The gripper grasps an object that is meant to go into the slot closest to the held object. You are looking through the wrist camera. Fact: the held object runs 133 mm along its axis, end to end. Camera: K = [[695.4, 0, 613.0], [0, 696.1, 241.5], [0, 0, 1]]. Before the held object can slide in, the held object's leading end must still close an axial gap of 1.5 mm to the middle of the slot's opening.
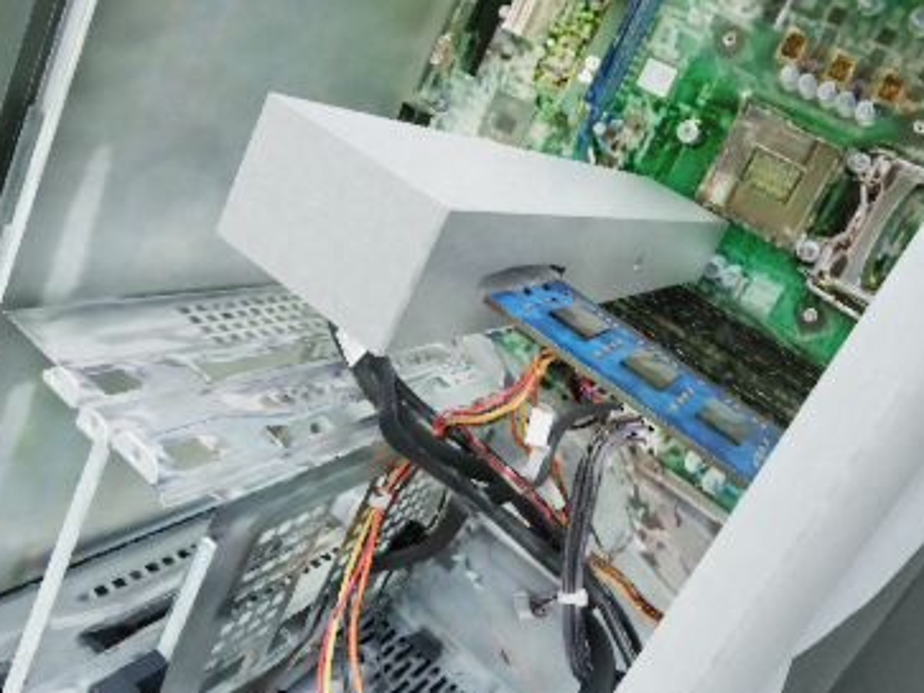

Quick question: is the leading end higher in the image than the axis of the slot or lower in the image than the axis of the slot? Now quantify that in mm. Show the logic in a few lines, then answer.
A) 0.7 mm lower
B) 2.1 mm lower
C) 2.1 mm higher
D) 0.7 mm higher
Leading end at (526, 289), slot at (526, 276)
Gap along the axis ≈ 1.5 mm
Pushed straight in, it lands at (519, 285)
Its miss has a component of 11.2 px toward the bottom of the picture
Scale that way ≈ 5.44 px/mm
Offset = 11.2 / 5.44 = 2.1 mm
Answer: B
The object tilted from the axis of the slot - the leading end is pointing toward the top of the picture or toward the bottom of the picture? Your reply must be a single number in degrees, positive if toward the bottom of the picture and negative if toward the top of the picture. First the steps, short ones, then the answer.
Leading end at (526, 289)
50 mm back along its center line: (761, 453)
If it were straight, that would be at (765, 448)
The difference has a component of 5.9 px toward the bottom of the picture
At about 6.2 px/mm, that's 5.9 / 6.2 = 1.0 mm
Its rear end leans asin(1.0 / 50) = 1° that way, so its leading end points toward the top of the picture
Answer: -1
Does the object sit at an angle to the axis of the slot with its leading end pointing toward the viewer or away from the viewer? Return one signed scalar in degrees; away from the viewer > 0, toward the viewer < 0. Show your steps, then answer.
If it were straight, the object would be seen about 68° from end-on
It's seen about 70° from end-on
Its rear end leans 70 - 68 = 2° away from the viewer, so its leading end points toward the viewer
Answer: -2
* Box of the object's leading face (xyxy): [482, 279, 561, 302]
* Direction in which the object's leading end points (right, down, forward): [-0.81, -0.52, 0.27]
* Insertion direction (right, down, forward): [-0.81, -0.49, 0.32]
